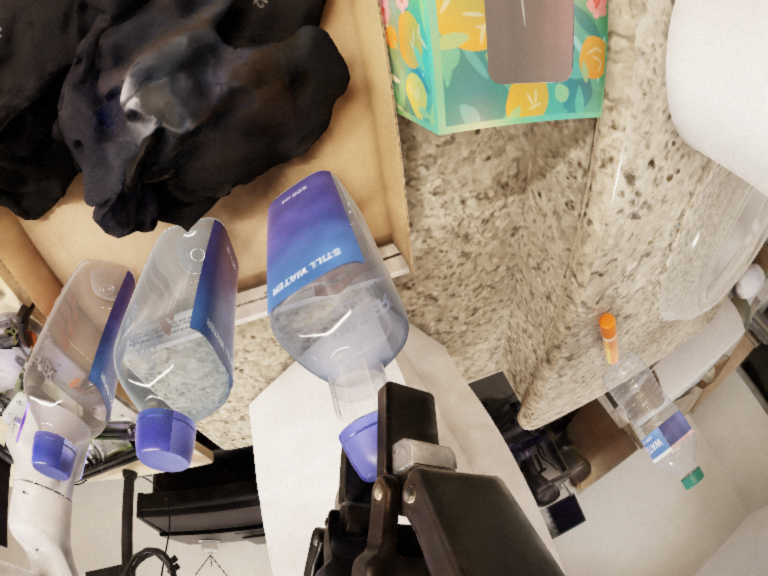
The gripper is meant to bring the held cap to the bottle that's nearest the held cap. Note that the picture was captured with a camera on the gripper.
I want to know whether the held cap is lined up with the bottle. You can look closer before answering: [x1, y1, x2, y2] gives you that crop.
[320, 360, 440, 480]
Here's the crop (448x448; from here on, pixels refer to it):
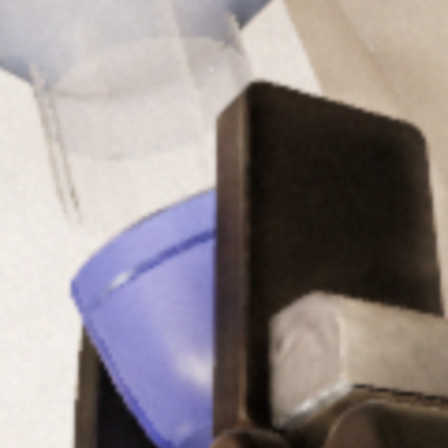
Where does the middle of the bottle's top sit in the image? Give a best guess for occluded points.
[170, 186]
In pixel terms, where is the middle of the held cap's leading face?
[201, 234]
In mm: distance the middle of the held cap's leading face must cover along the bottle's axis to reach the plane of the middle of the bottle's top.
6 mm
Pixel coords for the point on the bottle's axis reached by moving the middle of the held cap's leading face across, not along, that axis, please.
[182, 231]
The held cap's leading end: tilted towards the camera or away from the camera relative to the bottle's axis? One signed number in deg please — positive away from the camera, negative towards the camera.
-9
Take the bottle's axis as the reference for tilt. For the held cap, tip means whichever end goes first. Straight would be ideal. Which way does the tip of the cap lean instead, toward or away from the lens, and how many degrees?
Toward the lens, 9°
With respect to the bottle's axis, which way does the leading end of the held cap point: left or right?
Left
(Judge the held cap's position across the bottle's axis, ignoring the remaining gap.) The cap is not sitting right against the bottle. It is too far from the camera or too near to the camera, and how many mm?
Too far from the camera, by 2 mm.
